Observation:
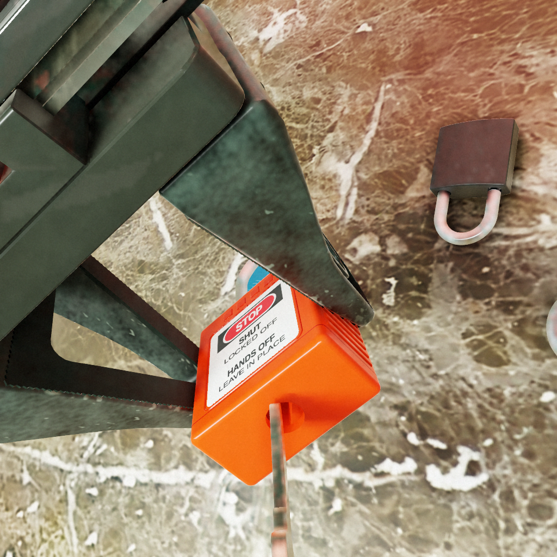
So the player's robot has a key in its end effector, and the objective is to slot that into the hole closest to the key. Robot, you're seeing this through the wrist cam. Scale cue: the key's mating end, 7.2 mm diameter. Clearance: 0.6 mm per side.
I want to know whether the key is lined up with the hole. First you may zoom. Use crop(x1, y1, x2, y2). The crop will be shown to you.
crop(200, 387, 370, 557)
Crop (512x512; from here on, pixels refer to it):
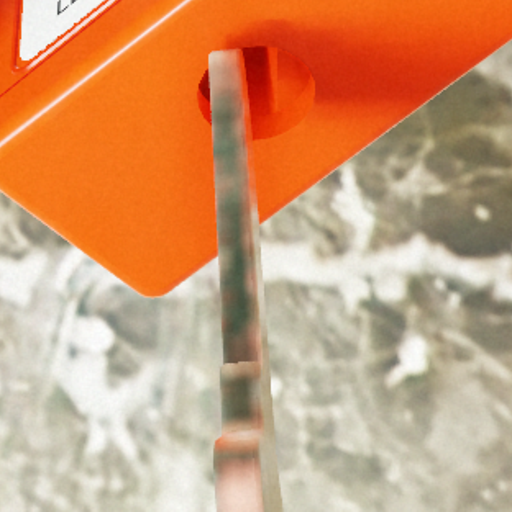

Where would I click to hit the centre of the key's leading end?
[228, 62]

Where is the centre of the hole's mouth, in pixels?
[256, 93]

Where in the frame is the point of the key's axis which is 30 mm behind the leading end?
[252, 441]

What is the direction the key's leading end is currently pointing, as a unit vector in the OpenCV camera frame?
[-0.05, -0.50, 0.87]

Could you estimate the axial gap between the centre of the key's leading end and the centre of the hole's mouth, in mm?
1.0 mm

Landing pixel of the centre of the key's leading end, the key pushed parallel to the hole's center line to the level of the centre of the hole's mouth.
[227, 54]

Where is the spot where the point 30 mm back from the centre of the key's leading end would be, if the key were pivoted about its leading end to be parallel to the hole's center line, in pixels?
[266, 415]

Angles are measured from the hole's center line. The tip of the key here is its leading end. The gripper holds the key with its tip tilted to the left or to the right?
The tip is tilted to the right.

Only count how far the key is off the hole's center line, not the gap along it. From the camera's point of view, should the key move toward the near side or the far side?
Toward the far side.

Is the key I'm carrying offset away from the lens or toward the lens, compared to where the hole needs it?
It's offset toward the lens.

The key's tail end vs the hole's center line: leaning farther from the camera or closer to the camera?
Farther
